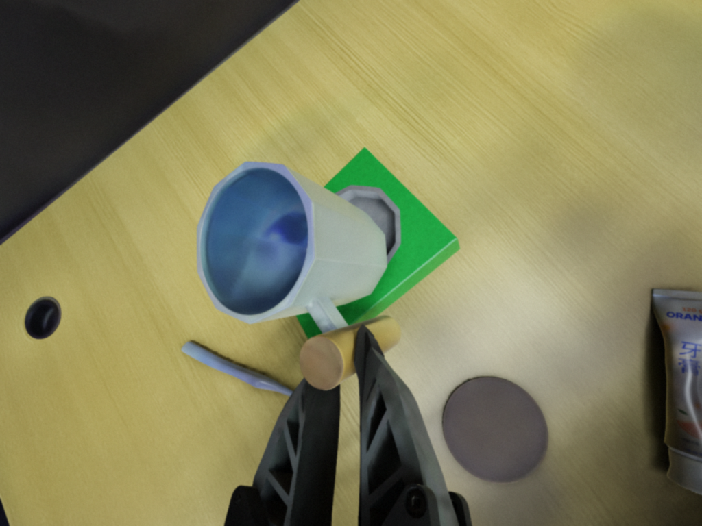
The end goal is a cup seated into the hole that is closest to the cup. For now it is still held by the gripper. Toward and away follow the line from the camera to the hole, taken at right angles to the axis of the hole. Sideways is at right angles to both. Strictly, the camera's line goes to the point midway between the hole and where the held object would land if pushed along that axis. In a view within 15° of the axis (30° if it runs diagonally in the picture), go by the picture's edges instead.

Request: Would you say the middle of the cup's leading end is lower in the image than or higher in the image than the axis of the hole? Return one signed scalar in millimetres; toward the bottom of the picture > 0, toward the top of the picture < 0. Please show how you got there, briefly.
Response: Leading end at [343, 255], hole at [349, 233]
Gap along the axis ≈ 8.7 mm
Pushed straight in, it lands at [347, 258]
Its miss has a component of 21.5 px toward the bottom of the picture
Scale that way ≈ 1.12 px/mm
Offset = 21.5 / 1.12 = 19.2 mm
Answer: 19.2
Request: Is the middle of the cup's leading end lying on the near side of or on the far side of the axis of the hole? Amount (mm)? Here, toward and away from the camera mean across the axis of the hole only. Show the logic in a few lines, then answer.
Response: Leading end at [343, 255], hole at [349, 233]
Gap along the axis ≈ 8.7 mm
Pushed straight in, it lands at [347, 258]
Its miss has a component of 11.3 px to the near side
Scale that way ≈ 0.97 px/mm
Offset = 11.3 / 0.97 = 11.6 mm
Answer: 11.6 mm to the near side
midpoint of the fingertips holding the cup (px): [345, 330]
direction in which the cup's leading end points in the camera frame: [0.44, 0.05, 0.89]
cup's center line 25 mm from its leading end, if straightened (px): [328, 247]
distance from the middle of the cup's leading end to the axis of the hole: 22.5 mm
